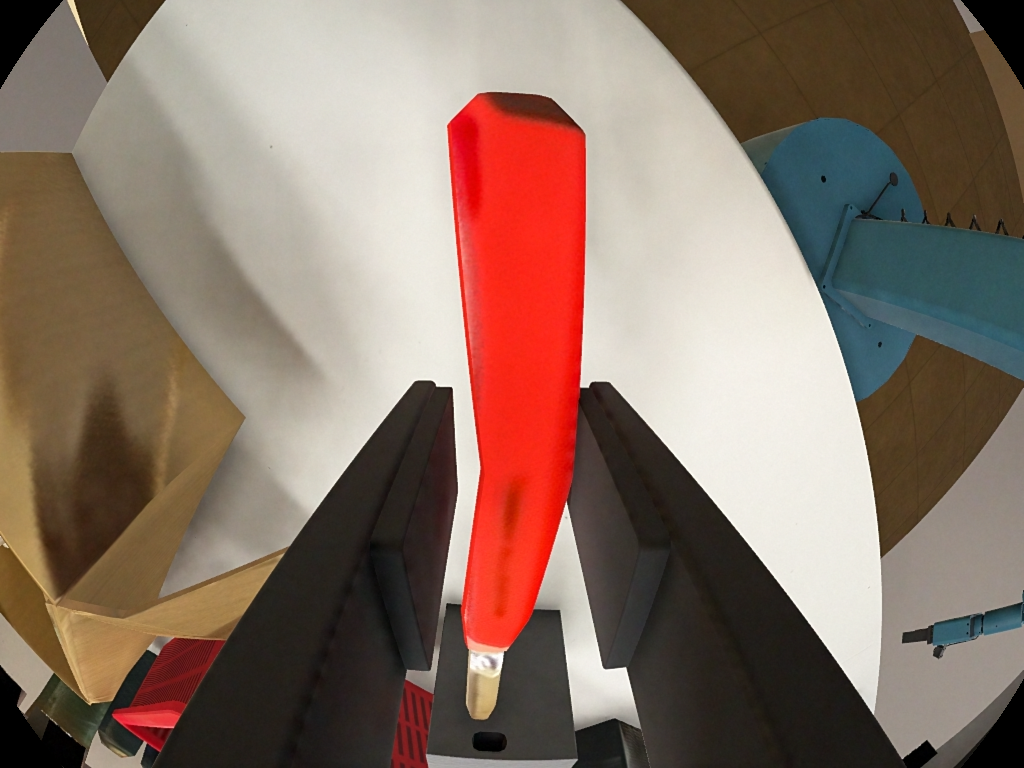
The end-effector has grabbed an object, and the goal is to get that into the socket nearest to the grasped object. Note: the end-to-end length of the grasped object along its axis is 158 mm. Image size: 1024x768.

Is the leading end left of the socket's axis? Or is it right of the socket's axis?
left
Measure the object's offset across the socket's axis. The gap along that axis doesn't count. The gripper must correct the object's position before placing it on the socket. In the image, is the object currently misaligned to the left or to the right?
To the left
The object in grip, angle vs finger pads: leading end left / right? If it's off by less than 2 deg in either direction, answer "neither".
left
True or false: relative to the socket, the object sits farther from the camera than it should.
True
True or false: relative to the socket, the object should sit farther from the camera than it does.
False
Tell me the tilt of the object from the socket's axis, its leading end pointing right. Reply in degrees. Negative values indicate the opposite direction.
1.3
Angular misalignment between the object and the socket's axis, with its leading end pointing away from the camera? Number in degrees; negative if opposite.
-4.4
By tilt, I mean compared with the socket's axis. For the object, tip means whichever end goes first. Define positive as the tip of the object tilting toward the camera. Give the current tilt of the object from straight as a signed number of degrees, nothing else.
4.4
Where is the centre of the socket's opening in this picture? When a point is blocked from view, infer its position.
[489, 741]
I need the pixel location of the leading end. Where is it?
[479, 714]
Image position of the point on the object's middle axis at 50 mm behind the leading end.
[485, 622]
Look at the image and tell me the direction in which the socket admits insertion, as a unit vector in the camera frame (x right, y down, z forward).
[-0.10, 0.93, 0.34]
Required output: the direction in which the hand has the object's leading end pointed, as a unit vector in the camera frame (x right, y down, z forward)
[-0.08, 0.96, 0.27]
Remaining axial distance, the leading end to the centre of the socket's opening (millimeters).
17 mm
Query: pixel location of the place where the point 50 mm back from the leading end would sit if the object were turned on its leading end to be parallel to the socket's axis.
[488, 635]
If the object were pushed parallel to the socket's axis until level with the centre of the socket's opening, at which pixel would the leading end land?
[477, 731]
